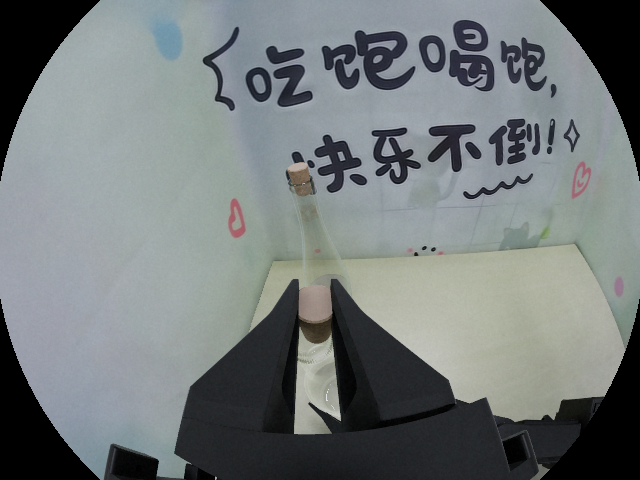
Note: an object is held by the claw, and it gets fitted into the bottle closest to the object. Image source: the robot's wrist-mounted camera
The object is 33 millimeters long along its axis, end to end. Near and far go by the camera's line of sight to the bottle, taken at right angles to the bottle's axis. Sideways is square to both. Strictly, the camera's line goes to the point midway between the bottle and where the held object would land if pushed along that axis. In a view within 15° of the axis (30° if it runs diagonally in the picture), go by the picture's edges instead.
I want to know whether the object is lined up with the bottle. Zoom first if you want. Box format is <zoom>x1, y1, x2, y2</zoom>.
<zoom>260, 270, 360, 370</zoom>
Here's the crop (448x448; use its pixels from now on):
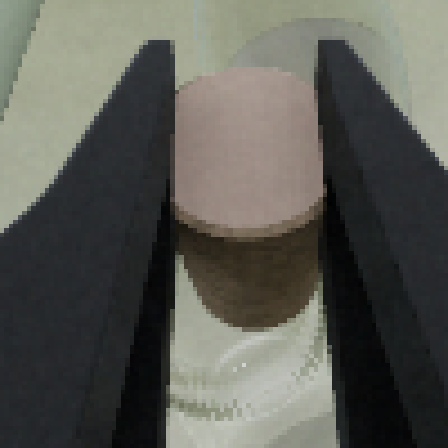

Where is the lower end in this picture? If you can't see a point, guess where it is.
(255, 277)

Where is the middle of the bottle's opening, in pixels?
(207, 290)

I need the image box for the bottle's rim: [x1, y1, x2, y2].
[131, 220, 286, 363]

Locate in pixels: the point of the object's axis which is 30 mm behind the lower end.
(247, 160)

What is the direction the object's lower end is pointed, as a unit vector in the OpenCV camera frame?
[0.02, 0.76, 0.65]

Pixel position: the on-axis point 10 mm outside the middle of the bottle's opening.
(189, 259)

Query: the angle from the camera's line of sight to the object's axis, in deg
26°

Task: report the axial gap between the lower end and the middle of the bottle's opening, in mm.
2.6 mm

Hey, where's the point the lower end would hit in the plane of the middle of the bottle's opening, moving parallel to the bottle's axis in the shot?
(259, 284)

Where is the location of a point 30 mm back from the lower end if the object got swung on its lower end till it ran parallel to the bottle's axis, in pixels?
(204, 166)

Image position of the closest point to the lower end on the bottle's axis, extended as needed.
(203, 282)

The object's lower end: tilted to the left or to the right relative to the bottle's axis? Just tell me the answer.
left

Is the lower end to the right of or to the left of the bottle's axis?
right

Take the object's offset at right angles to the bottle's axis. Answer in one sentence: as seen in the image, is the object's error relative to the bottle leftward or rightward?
Its error is rightward.
